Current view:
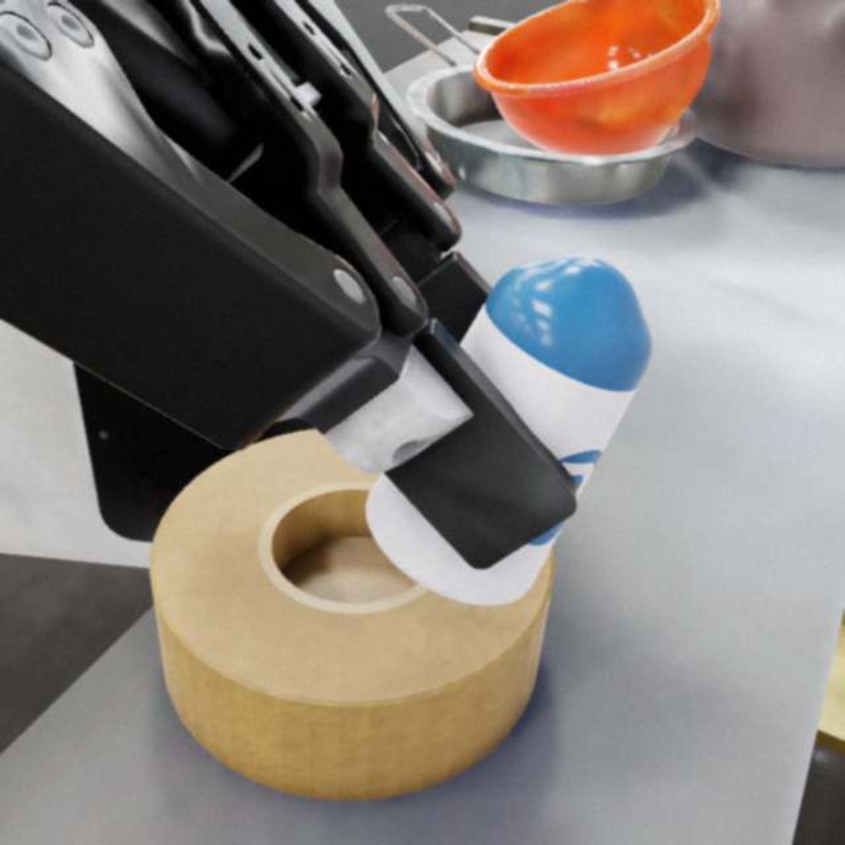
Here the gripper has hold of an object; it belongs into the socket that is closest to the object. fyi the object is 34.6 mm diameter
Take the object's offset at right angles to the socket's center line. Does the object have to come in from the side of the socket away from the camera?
No
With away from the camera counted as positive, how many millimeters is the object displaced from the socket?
-20.5 mm
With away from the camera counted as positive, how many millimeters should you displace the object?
20.5 mm
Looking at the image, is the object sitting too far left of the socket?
No
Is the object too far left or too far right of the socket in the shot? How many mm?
Right, 18.4 mm
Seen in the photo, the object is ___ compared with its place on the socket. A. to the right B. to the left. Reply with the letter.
A
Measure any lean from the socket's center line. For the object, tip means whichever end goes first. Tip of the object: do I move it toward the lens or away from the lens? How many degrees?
Away from the lens, 7°
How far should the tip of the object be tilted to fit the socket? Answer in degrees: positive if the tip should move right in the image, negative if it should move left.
+21°
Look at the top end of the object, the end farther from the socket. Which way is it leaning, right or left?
Right
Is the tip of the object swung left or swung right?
It's swung left.
